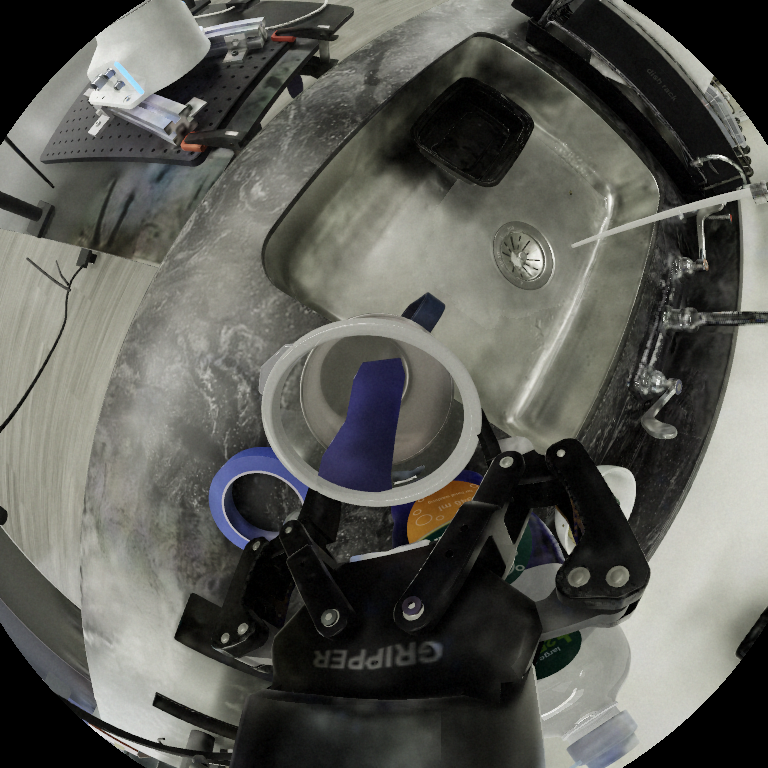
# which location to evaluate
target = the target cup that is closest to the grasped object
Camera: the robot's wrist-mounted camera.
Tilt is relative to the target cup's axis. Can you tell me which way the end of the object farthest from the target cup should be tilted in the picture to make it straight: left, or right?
Right
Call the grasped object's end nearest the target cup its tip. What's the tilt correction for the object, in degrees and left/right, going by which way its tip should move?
10° left
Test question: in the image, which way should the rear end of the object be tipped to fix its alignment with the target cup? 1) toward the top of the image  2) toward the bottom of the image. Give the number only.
1
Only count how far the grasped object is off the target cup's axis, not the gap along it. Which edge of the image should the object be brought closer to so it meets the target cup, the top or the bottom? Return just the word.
top
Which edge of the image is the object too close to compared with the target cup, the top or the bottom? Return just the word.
bottom
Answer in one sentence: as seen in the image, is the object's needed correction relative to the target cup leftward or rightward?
Its needed correction is rightward.
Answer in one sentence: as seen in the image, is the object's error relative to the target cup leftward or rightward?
Its error is leftward.
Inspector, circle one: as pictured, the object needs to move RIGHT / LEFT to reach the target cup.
Right
